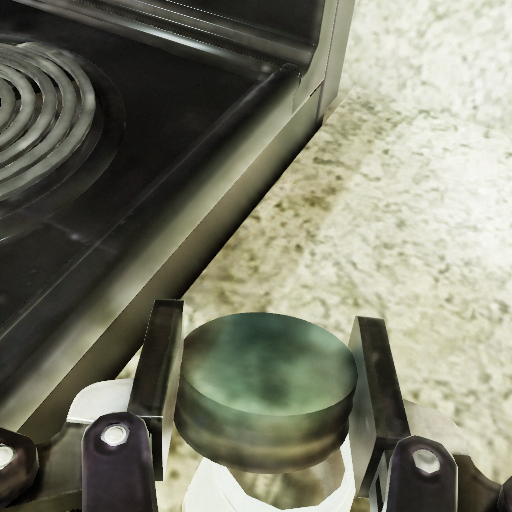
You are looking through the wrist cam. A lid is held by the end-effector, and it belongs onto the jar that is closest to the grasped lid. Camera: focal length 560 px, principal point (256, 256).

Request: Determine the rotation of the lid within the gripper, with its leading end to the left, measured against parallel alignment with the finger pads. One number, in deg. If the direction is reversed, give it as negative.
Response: 0
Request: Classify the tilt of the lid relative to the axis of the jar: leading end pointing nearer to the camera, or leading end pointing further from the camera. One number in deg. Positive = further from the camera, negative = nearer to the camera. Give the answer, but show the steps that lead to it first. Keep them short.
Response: If it were straight, the lid would be seen about 28° from end-on
It's seen about 53° from end-on
Its top leans 53 - 28 = 25° further from the camera, so its leading end points nearer to the camera
=> -25
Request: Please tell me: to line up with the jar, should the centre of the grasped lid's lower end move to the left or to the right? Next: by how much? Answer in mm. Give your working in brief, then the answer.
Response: Leading end at (261, 408), jar at (287, 441)
Gap along the axis ≈ 16.8 mm
Pushed straight on, it lands at (256, 438)
Its miss has a component of 30.3 px to the left
Scale that way ≈ 3.68 px/mm
Offset = 30.3 / 3.68 = 8.2 mm
=> 8.2 mm right
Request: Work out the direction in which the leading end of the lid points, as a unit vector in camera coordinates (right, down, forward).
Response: [-0.09, 0.92, 0.38]
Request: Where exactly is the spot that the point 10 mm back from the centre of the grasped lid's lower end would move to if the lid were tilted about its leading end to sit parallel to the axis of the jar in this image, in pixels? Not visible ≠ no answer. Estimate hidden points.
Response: (264, 388)
